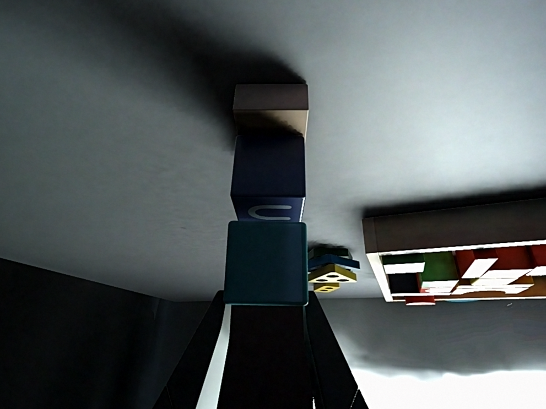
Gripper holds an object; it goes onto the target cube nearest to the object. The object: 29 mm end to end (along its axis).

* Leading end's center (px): (267, 229)
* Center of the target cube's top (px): (268, 212)
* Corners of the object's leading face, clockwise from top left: (227, 219), (307, 220), (298, 237), (234, 235)
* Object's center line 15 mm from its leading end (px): (266, 266)
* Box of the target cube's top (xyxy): [228, 195, 306, 225]
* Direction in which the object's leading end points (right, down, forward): [0.02, -0.95, 0.32]
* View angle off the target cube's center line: 66 deg
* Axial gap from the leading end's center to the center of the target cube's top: 7 mm
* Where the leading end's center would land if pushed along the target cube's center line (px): (267, 212)
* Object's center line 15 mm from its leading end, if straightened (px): (265, 265)

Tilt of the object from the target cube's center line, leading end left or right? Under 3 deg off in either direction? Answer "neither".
neither

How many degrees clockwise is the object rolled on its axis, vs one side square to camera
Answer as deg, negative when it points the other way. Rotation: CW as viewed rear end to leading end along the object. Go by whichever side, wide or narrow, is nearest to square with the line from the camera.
0

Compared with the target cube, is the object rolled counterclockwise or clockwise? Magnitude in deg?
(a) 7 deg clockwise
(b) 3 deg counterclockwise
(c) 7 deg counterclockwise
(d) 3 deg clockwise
d

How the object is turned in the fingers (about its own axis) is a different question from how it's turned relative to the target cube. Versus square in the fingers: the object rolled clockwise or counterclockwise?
Clockwise

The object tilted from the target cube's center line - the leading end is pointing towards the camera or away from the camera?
Towards
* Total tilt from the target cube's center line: 8 deg
